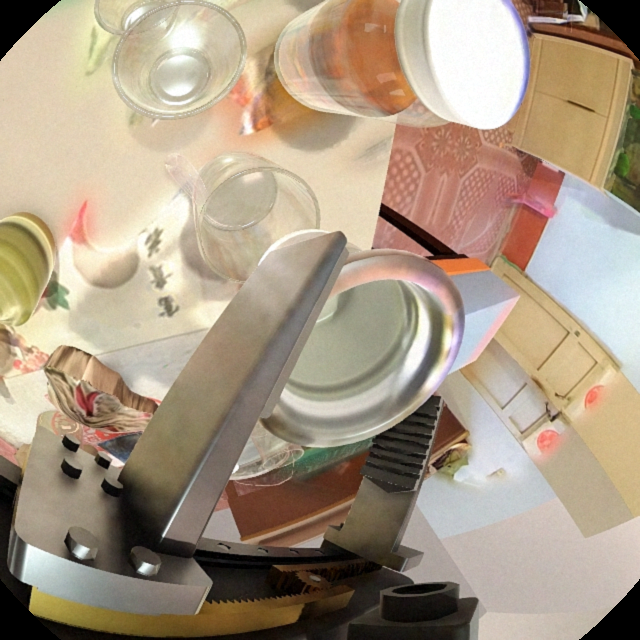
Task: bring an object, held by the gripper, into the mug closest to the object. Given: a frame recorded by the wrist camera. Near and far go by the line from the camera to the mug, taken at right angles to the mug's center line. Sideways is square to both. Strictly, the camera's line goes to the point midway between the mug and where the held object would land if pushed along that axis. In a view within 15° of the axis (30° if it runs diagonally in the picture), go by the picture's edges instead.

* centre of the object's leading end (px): (307, 280)
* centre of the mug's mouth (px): (261, 230)
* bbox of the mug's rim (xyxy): [200, 171, 316, 281]
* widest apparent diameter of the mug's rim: 121 px
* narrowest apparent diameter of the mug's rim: 104 px
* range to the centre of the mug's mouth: 16.3 cm
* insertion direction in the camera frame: [-0.43, -0.64, 0.64]
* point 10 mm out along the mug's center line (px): (266, 238)
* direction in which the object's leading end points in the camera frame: [-0.31, -0.50, 0.81]
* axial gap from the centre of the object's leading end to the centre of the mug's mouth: 36.1 mm
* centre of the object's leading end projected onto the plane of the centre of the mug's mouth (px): (283, 248)
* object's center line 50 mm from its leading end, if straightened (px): (357, 350)

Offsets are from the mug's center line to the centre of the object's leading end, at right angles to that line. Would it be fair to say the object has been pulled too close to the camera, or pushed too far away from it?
pushed

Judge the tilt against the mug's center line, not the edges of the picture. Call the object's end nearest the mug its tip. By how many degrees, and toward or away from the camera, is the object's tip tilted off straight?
14 degrees, away from the camera.

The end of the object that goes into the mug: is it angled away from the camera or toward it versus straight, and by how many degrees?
Away from the camera, 14°
